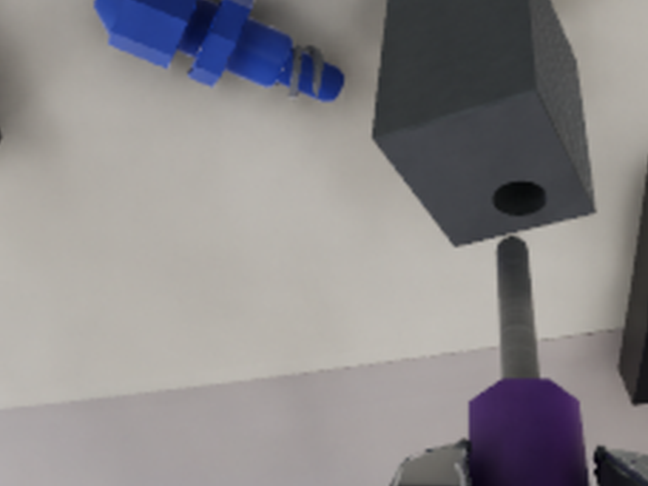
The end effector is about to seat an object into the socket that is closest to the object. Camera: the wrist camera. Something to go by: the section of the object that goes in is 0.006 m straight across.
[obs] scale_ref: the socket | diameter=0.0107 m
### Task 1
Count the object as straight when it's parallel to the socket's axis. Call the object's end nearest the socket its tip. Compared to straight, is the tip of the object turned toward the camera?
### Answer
No
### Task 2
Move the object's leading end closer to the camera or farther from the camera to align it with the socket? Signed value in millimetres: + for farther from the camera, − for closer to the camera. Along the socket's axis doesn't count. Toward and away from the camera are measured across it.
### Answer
0.0
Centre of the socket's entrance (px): (520, 198)
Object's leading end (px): (511, 242)
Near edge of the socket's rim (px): (519, 181)
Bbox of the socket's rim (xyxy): [492, 181, 547, 215]
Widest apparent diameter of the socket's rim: 55 px
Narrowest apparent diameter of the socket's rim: 34 px
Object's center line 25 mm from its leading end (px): (517, 335)
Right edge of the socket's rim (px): (547, 197)
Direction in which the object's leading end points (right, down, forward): [0.00, -0.64, 0.77]
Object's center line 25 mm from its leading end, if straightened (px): (515, 362)
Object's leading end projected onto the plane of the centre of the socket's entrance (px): (509, 199)
